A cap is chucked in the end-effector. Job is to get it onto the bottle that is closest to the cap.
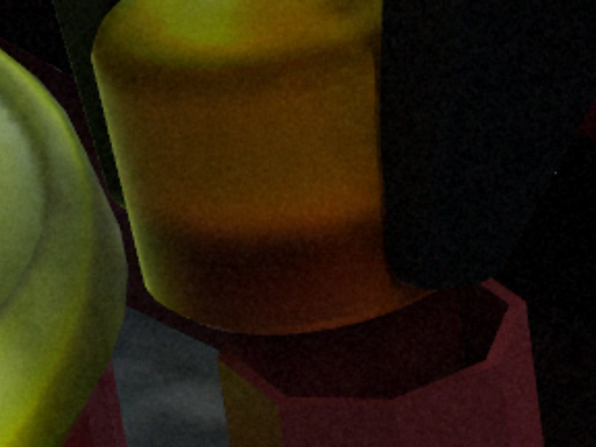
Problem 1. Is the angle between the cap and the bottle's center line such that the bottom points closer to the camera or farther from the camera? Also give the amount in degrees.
Closer, 4°

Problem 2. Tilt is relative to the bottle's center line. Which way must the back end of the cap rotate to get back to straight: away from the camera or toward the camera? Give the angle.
Toward the camera, 4°

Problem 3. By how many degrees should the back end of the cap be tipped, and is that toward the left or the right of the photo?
4°, toward the right.

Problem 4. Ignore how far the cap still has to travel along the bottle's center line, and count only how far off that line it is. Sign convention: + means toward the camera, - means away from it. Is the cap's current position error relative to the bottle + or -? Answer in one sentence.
The error is -.

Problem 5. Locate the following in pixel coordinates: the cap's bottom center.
(326, 257)

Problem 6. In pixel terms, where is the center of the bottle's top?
(371, 329)

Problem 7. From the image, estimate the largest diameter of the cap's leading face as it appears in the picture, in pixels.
354 px

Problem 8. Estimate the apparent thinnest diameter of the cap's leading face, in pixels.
152 px

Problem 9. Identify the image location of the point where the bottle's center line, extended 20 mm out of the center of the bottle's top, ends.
(344, 139)

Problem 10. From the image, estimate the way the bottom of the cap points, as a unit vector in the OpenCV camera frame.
[0.19, 0.86, 0.48]

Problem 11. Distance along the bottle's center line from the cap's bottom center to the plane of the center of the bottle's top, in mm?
2.2 mm

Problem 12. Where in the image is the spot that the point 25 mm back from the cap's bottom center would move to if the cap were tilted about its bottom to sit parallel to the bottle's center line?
(291, 19)

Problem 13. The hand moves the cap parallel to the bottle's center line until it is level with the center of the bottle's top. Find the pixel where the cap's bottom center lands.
(329, 277)
